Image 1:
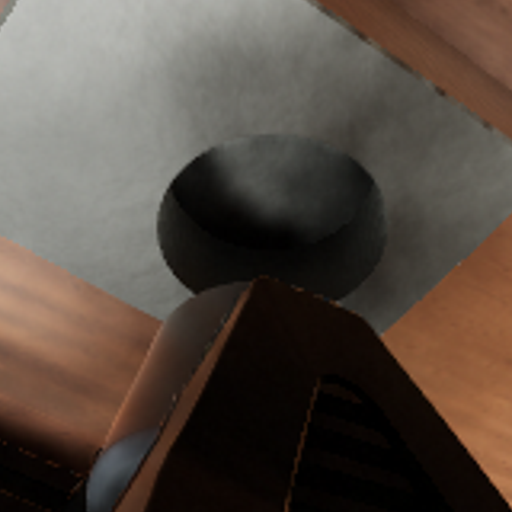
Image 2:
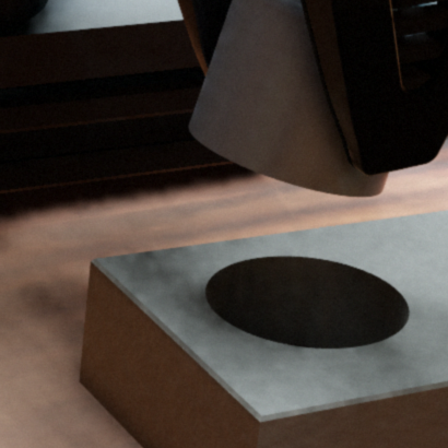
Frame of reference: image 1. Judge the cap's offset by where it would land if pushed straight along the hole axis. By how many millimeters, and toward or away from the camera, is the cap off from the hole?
7 mm away from the camera.
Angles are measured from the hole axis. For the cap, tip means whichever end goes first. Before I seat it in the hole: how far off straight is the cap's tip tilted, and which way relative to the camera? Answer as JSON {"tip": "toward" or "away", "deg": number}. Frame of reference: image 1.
{"tip": "away", "deg": 8}
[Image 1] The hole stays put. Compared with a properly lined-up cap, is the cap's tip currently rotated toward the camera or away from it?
The tip is rotated 8° away from the camera.
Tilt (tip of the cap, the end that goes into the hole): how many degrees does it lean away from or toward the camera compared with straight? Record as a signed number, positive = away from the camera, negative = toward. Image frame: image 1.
8°
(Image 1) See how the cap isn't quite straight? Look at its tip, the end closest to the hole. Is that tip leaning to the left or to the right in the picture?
Right
